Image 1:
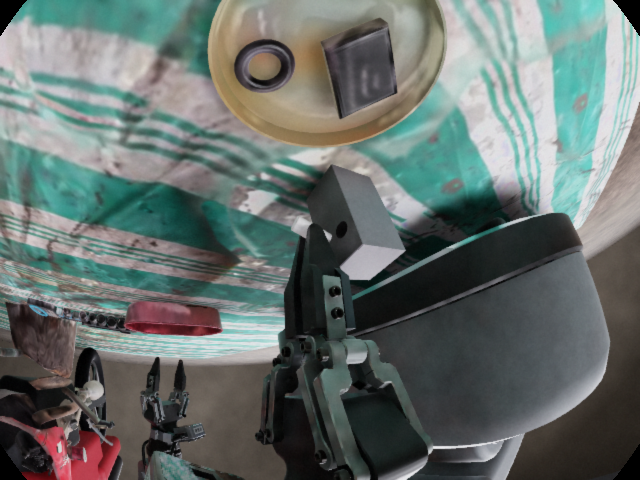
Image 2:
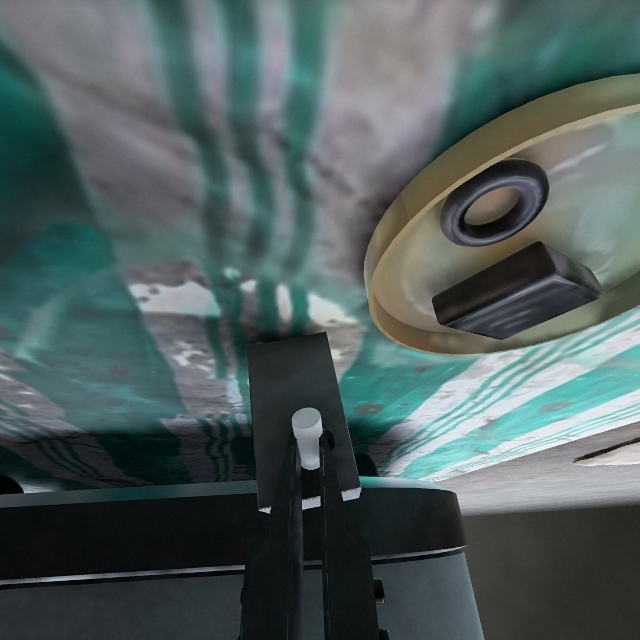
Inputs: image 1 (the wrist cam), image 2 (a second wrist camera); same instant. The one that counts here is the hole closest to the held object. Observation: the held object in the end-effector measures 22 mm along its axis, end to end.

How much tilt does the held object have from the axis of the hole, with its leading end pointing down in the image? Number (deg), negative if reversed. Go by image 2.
+24.3
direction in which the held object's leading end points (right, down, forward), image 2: [0.14, 0.83, 0.54]
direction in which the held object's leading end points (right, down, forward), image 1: [0.86, 0.44, 0.25]
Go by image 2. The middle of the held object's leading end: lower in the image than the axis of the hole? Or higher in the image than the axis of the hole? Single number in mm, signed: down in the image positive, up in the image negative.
+8.3
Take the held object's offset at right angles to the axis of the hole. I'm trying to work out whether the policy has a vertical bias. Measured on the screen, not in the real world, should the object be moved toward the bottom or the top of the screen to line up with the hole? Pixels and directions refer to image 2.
Top
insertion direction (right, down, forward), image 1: [0.84, 0.12, 0.53]
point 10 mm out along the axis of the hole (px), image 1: (327, 227)
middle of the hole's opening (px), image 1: (341, 229)
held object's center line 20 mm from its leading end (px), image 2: (303, 421)
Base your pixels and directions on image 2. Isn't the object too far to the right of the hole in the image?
No
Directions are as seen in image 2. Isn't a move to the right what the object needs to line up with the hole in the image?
Yes
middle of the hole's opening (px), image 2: (320, 441)
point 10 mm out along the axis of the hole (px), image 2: (318, 435)
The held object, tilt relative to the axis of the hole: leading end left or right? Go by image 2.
right
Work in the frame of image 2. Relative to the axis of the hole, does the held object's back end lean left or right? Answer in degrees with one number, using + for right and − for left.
-4.3
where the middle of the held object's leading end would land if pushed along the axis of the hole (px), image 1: (341, 243)
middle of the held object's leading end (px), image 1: (327, 241)
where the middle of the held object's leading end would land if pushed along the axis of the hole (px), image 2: (315, 464)
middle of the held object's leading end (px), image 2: (312, 459)
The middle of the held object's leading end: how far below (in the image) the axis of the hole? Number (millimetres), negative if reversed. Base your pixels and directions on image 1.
+8.1
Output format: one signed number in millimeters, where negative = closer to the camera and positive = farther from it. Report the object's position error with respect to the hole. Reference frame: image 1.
-2.6
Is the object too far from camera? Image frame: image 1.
No
